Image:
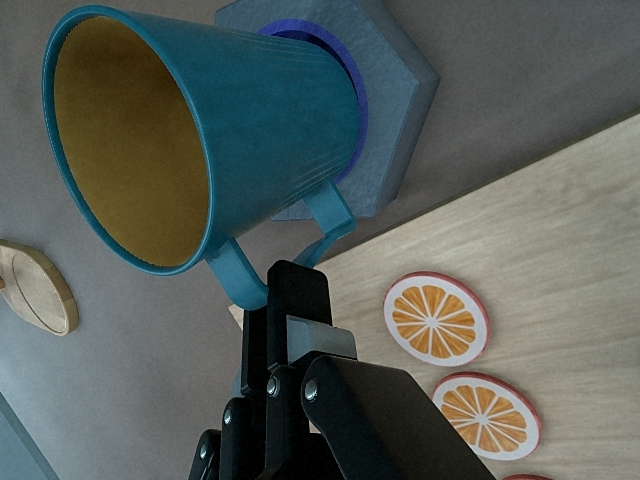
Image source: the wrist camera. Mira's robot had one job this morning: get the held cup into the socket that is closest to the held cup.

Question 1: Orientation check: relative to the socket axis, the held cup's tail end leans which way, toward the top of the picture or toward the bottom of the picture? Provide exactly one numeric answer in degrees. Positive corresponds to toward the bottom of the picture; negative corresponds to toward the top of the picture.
-1
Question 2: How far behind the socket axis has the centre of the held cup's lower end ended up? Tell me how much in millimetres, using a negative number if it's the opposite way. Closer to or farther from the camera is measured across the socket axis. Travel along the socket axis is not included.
-5
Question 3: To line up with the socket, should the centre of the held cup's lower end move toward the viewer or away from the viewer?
away
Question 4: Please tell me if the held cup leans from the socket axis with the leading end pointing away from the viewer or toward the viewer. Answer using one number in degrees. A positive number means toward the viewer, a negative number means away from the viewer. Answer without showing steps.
0
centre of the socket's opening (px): [292, 113]
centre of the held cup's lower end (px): [299, 118]
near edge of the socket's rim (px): [357, 97]
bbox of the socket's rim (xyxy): [236, 30, 359, 184]
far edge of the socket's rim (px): [240, 126]
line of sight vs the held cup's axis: 36 degrees
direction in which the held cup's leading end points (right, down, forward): [0.53, -0.35, 0.77]
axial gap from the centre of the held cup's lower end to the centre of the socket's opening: 3 mm
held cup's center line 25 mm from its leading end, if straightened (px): [267, 126]
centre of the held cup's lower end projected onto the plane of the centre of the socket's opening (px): [302, 117]
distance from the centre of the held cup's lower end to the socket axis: 6 mm
